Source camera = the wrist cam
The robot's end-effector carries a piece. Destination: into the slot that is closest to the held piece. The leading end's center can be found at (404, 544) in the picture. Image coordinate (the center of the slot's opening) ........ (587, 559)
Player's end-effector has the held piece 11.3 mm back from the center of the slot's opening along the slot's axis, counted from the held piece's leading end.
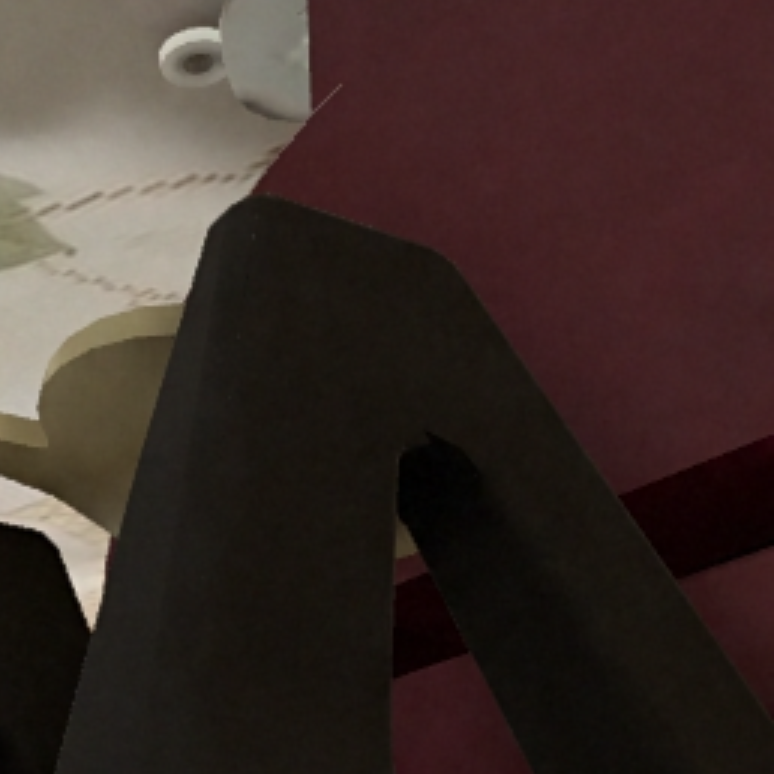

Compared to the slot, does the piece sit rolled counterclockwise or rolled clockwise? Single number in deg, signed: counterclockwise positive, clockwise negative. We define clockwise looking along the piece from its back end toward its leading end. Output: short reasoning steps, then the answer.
Across its leading end, its midline runs from (402, 557) to (406, 531)
Matched to the slot, that would run from (404, 556) to (404, 532)
So it's rolled about 14° clockwise
Answer: -14

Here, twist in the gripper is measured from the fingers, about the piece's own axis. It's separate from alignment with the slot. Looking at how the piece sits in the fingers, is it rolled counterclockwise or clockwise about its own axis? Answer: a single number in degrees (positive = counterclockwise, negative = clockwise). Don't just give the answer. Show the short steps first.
Across its leading end, its midline runs from (402, 557) to (406, 531)
Square in the fingers, that would run from (404, 556) to (404, 532)
So it's rolled about 13° clockwise
Answer: -13

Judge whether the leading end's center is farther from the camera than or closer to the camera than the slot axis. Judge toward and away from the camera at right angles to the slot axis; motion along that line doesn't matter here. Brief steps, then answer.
Leading end at (404, 544), slot at (587, 559)
Gap along the axis ≈ 11.3 mm
Pushed straight in, it lands at (505, 574)
Its miss has a component of 74.3 px farther from the camera
Scale that way ≈ 12.18 px/mm
Offset = 74.3 / 12.18 = 6.1 mm
Answer: Farther

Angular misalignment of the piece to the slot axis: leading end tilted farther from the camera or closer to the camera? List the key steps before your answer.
If it were straight, the piece would be seen about 40° from end-on
It's seen about 54° from end-on
Its back end leans 54 - 40 = 14° farther from the camera, so its leading end points closer to the camera
Answer: Closer

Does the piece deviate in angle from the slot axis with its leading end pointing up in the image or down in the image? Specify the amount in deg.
8 deg down

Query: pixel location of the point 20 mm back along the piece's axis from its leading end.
(170, 426)

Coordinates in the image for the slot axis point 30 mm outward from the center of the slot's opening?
(292, 464)

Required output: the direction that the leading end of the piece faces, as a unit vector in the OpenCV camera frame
[0.83, 0.42, 0.36]

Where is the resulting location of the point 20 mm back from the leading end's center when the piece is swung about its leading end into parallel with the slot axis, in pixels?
(194, 482)

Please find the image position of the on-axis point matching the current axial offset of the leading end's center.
(487, 526)
